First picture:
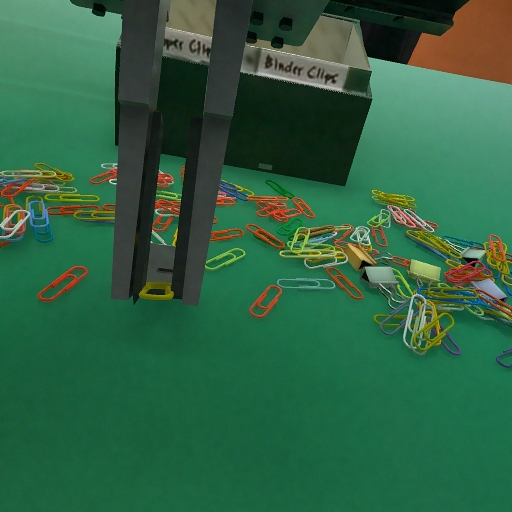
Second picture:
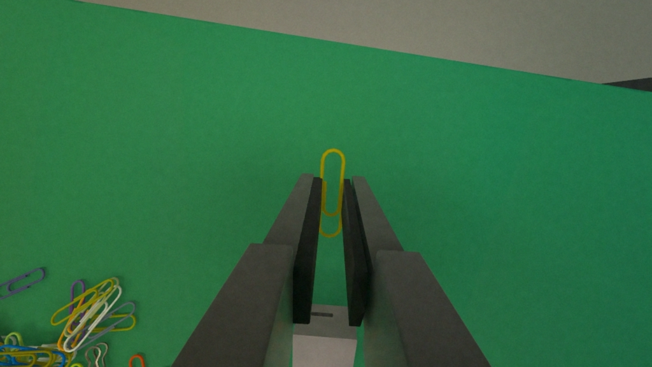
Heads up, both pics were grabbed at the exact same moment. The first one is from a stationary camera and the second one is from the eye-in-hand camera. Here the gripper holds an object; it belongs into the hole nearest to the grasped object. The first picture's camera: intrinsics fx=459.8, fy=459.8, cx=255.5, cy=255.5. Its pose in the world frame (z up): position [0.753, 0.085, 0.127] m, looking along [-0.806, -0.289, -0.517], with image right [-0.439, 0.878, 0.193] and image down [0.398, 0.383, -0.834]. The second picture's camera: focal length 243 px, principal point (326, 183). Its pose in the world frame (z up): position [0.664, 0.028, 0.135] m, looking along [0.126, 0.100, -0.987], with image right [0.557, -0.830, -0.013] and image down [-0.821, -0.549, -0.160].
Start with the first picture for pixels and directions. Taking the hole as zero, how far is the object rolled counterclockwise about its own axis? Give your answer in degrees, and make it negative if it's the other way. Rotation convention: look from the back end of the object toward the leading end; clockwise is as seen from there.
+3
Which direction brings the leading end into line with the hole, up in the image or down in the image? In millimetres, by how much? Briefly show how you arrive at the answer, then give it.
Leading end at (161, 283), hole at (169, 271)
Gap along the axis ≈ 36.6 mm
Pushed straight in, it lands at (167, 276)
Its miss has a component of 5.1 px down in the image
Scale that way ≈ 2.69 px/mm
Offset = 5.1 / 2.69 = 1.9 mm
=> 1.9 mm up
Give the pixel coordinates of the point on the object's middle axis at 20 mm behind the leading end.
(156, 291)
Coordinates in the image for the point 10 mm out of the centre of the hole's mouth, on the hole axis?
(168, 272)
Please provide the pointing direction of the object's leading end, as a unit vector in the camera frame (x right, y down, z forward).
[-0.14, -0.03, 0.99]
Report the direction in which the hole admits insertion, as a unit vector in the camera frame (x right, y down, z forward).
[-0.15, -0.01, 0.99]
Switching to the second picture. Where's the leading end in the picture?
(328, 237)
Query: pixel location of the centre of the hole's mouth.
(322, 314)
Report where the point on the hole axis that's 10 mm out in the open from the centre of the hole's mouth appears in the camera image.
(323, 296)
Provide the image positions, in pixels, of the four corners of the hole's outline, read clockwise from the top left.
(311, 311), (333, 313), (333, 317), (310, 315)
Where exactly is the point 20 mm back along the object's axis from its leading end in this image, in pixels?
(332, 186)
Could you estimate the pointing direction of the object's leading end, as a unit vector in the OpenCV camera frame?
[-0.06, 0.93, 0.37]
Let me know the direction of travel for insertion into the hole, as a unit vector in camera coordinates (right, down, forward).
[-0.06, 0.92, 0.39]
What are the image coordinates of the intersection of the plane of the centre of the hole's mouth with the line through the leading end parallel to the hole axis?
(323, 310)
